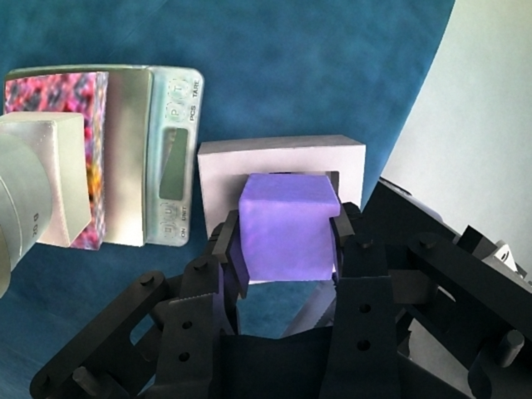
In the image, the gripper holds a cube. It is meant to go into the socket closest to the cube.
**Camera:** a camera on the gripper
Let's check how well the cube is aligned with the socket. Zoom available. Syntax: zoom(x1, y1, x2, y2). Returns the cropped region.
zoom(180, 110, 370, 300)
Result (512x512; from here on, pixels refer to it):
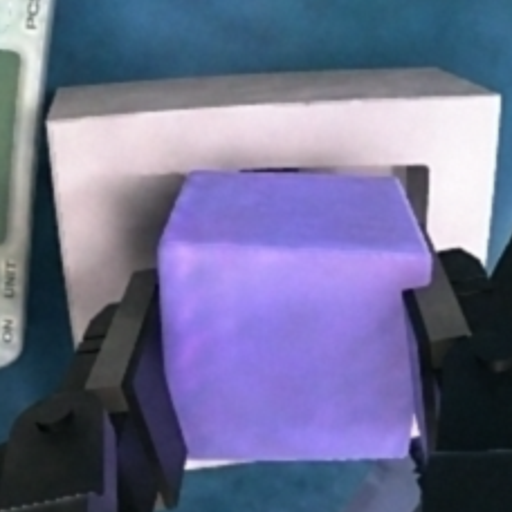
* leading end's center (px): (293, 261)
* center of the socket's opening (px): (333, 255)
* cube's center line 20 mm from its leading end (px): (293, 314)
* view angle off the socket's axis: 29°
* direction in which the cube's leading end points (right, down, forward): [0.07, -0.40, 0.92]
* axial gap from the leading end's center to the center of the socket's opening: 0.59 cm
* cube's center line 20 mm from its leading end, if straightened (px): (322, 312)
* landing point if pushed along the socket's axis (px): (285, 249)

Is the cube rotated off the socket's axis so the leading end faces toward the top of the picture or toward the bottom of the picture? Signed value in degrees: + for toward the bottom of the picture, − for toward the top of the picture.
-1

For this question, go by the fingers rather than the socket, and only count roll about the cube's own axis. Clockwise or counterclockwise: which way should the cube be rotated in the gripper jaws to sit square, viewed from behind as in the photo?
Counterclockwise

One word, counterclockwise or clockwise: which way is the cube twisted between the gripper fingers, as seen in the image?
clockwise

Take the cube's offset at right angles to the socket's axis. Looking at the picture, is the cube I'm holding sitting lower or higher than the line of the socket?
higher

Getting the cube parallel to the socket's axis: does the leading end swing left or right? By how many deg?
left, 13°

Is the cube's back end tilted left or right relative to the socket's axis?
left
